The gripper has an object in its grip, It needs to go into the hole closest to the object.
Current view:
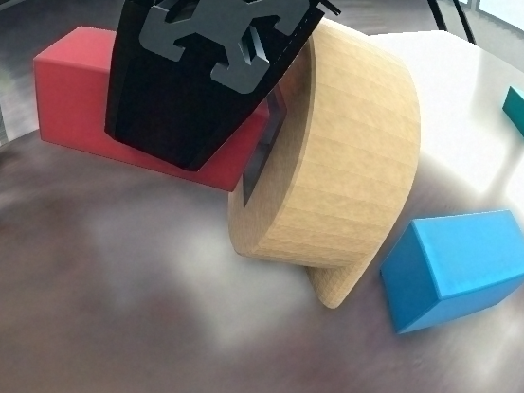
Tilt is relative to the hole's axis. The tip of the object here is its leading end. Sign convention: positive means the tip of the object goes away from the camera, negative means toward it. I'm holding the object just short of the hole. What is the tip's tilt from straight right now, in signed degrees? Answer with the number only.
2
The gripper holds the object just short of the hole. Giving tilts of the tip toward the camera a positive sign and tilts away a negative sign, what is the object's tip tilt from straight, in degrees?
-2°
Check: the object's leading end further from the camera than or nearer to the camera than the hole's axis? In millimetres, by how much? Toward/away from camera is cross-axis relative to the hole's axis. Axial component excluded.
Nearer, 2.0 mm
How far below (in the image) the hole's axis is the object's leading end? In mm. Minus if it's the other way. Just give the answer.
0.5
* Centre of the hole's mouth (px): (258, 129)
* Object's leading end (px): (250, 129)
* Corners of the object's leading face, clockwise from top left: (263, 70), (273, 117), (233, 194), (234, 137)
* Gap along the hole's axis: 2.9 mm
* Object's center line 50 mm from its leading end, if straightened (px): (87, 99)
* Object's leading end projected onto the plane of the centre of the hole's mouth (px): (259, 131)
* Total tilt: 5°
